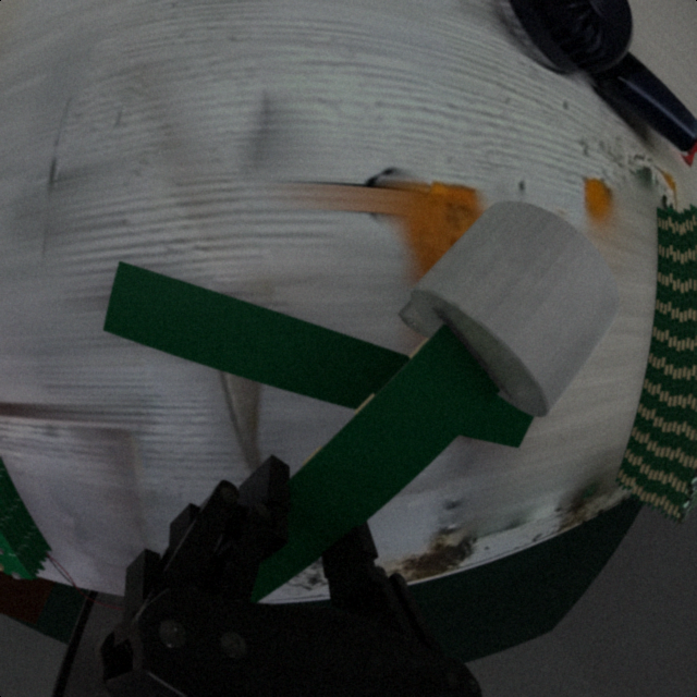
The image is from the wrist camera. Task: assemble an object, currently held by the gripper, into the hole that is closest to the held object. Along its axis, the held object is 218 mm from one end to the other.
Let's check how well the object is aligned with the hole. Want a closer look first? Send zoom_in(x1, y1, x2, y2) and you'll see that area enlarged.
zoom_in(220, 220, 520, 520)
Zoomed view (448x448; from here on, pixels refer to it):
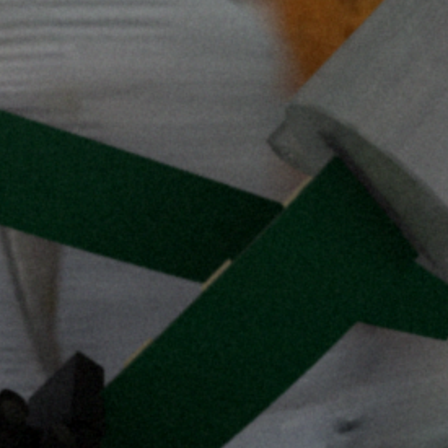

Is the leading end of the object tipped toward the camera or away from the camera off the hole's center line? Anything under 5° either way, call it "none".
none

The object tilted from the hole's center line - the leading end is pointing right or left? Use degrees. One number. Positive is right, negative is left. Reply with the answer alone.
1
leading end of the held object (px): (379, 206)
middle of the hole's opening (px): (383, 203)
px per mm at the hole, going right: 5.1
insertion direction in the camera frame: [0.69, -0.72, -0.03]

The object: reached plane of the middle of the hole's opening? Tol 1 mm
yes
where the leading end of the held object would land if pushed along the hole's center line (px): (380, 204)
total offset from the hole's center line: 2.3 mm
